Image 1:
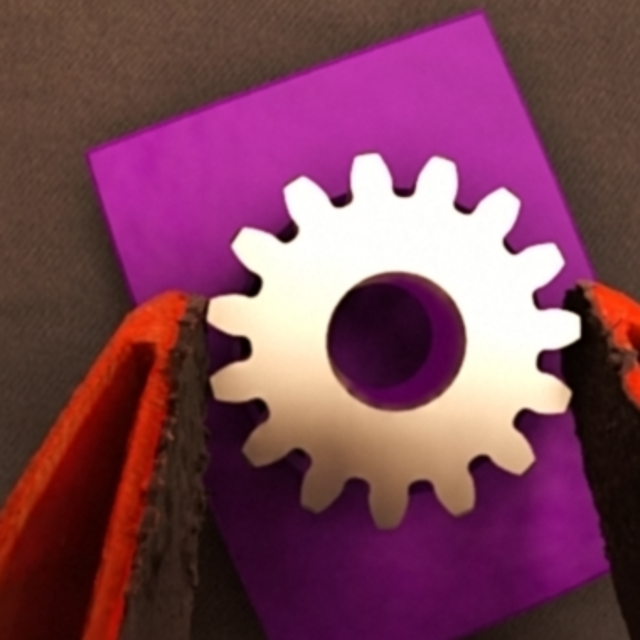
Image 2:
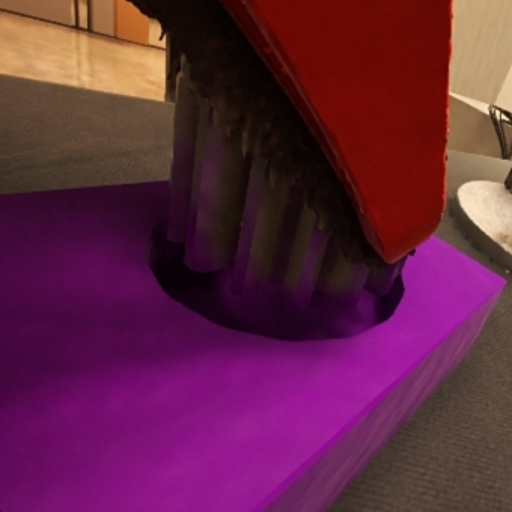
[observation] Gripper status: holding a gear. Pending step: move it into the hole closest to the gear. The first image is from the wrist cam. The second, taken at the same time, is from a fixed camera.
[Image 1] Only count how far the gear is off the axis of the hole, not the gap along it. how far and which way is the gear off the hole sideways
1.8 mm left
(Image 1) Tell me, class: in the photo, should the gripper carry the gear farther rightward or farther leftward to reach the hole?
It should carry it farther rightward.
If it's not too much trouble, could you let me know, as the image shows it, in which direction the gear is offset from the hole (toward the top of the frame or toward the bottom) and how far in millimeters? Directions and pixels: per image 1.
Toward the top of the frame, 1.2 mm
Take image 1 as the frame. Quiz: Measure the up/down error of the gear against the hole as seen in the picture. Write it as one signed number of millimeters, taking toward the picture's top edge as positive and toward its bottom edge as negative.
+1.2 mm
